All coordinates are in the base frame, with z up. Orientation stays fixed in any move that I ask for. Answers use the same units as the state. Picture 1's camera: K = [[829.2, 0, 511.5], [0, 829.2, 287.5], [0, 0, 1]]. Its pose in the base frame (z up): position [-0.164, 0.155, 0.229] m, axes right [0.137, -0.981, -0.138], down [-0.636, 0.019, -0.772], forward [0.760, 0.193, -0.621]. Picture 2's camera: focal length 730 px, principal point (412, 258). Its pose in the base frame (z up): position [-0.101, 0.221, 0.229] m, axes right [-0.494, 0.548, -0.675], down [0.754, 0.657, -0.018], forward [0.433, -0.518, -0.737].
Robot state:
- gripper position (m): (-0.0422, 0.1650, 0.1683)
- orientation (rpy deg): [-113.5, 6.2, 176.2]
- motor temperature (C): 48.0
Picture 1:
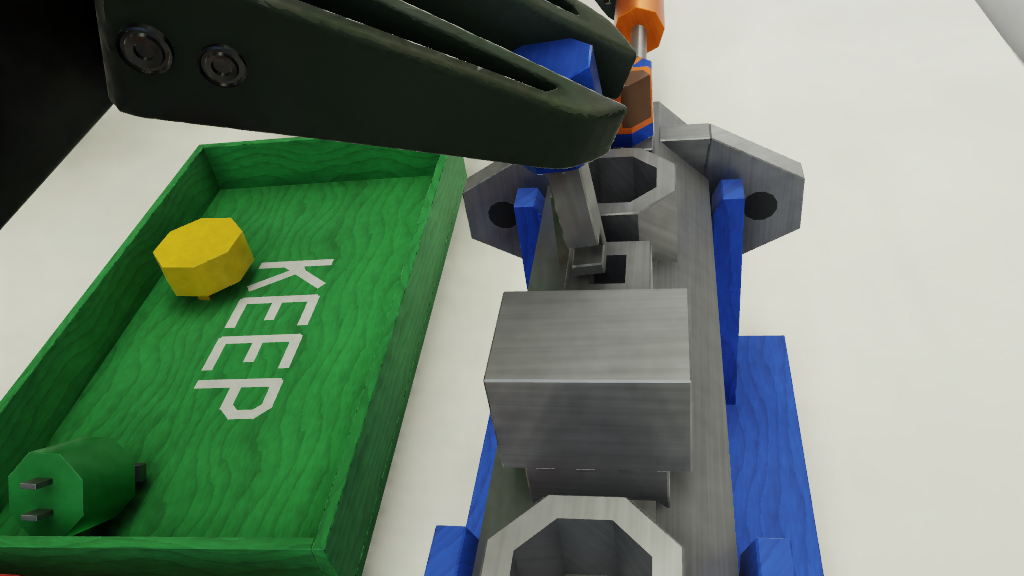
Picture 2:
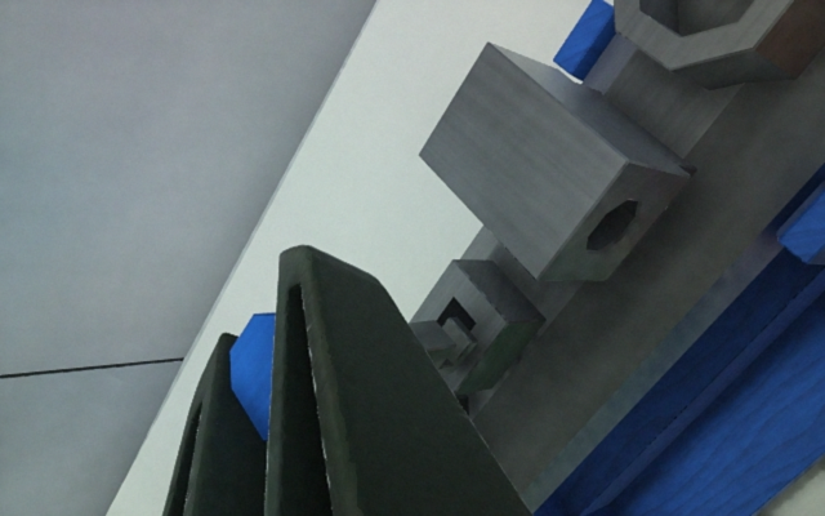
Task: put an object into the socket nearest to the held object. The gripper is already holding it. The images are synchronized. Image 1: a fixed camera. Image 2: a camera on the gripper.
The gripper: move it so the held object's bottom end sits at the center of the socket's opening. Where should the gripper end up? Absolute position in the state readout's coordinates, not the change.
(-0.0431, 0.1618, 0.1670)
